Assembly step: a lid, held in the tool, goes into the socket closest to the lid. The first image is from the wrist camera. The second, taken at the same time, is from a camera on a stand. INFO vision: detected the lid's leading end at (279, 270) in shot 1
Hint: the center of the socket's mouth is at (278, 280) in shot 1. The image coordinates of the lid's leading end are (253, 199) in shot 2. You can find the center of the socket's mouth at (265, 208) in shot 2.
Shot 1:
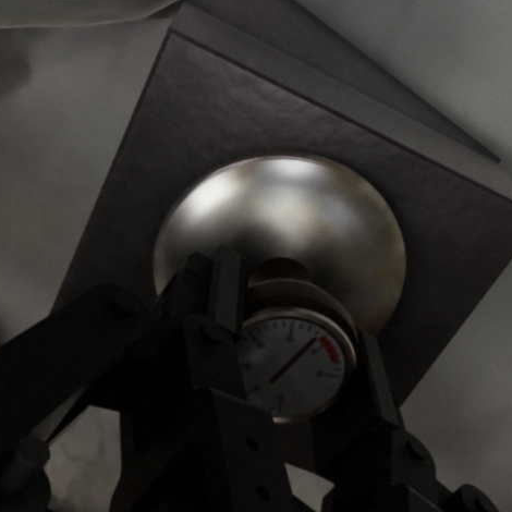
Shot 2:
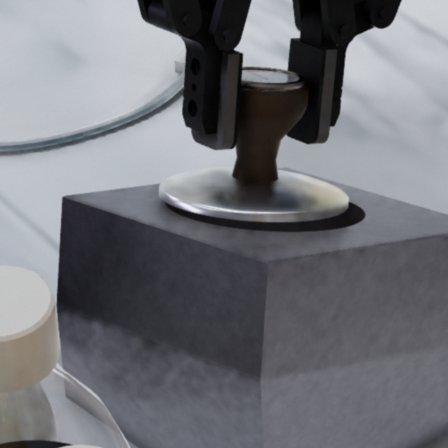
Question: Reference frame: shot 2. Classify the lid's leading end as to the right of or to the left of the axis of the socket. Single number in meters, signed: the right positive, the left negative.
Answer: -0.005

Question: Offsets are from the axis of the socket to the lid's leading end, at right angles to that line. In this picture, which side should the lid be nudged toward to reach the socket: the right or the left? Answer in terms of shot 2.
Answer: It should be nudged toward the right.
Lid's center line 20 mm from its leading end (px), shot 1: (281, 306)
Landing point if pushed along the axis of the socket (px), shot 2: (253, 206)

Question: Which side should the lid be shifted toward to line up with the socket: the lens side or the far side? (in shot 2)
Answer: the lens side

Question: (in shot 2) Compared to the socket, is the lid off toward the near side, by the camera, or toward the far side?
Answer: Toward the far side, 2 mm.
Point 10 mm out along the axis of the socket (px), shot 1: (279, 297)
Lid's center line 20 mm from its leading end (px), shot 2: (257, 147)
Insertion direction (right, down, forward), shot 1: [-0.01, -0.49, 0.87]
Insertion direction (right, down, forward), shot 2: [-0.06, 0.98, 0.19]
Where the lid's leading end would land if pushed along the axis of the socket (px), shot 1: (279, 265)

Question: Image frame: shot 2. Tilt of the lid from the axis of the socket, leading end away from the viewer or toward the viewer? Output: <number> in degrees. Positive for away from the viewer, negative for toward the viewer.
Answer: 1
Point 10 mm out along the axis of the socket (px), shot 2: (267, 182)
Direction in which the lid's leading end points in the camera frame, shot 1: [0.00, -0.49, 0.87]
